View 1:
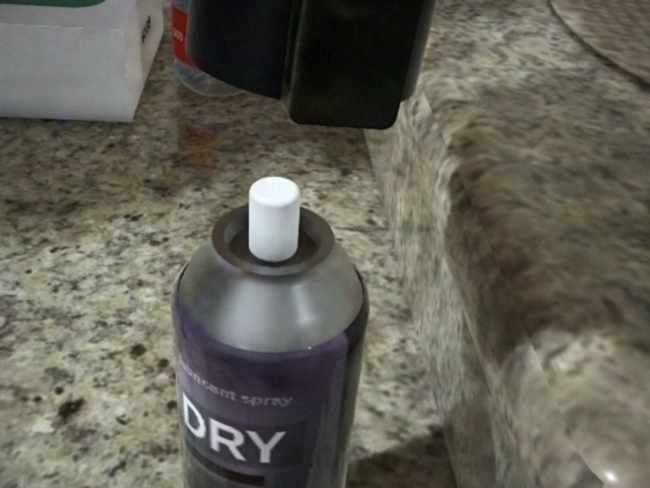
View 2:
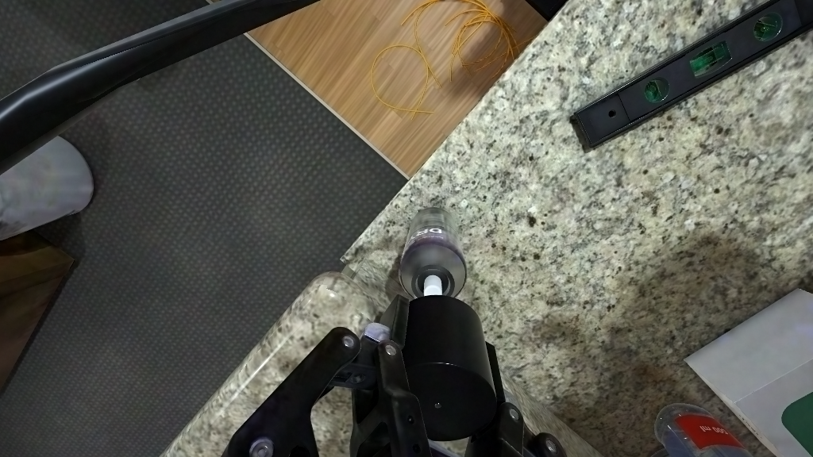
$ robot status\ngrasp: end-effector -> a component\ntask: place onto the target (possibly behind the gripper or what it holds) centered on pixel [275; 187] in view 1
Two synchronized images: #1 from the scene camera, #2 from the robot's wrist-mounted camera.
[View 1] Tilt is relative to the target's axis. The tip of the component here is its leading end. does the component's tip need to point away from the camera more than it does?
yes
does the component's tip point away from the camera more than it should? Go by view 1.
no
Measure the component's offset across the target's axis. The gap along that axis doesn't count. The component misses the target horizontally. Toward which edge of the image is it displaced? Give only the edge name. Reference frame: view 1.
right
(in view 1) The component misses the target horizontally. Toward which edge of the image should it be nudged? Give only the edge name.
left
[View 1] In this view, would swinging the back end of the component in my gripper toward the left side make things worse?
No
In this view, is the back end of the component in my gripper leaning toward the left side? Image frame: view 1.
No
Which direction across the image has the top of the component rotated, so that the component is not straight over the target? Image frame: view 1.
Right
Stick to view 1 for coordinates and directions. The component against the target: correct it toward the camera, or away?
toward the camera
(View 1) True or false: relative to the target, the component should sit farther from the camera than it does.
False
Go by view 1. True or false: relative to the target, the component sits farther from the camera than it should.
True
